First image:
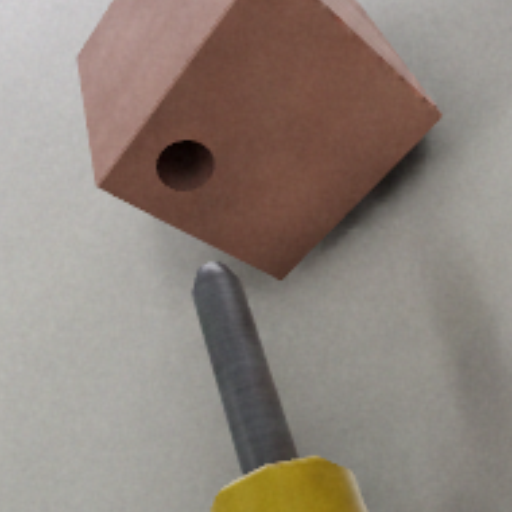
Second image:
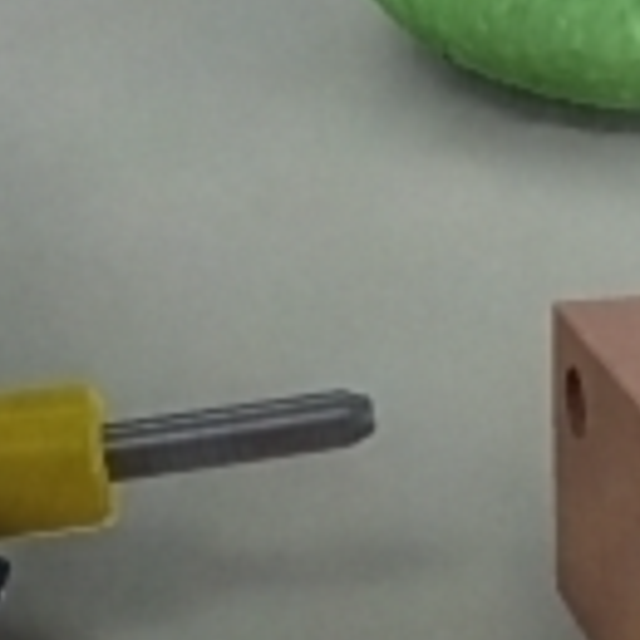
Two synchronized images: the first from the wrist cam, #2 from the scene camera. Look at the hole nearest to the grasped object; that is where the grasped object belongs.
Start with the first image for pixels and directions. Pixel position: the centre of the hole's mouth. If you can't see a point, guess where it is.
(185, 166)
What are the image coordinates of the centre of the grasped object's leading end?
(211, 270)
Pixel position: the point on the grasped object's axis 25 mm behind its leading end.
(268, 459)
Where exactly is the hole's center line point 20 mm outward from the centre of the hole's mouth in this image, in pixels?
(213, 262)
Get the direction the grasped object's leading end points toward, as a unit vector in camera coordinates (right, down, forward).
[-0.30, -0.83, 0.47]
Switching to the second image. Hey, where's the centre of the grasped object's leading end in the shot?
(374, 414)
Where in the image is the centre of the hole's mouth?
(575, 403)
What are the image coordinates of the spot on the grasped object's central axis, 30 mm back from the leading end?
(87, 456)
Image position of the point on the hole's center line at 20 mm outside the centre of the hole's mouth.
(386, 417)
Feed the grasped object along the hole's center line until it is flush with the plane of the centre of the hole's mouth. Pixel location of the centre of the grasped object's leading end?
(573, 398)
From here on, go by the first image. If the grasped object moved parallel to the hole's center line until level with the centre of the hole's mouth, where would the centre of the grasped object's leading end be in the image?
(181, 168)
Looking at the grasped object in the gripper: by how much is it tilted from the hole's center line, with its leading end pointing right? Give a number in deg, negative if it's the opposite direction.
-1
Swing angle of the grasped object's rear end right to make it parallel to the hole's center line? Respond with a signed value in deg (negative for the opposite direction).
-1
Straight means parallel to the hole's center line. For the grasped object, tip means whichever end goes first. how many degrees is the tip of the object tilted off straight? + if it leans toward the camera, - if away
+9°
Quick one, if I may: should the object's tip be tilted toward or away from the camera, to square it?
Away
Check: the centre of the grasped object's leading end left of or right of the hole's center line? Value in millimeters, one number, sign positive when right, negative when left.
-0.6
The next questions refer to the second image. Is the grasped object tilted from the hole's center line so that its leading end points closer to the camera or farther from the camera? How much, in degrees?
closer, 8 degrees
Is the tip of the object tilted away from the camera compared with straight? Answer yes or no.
no
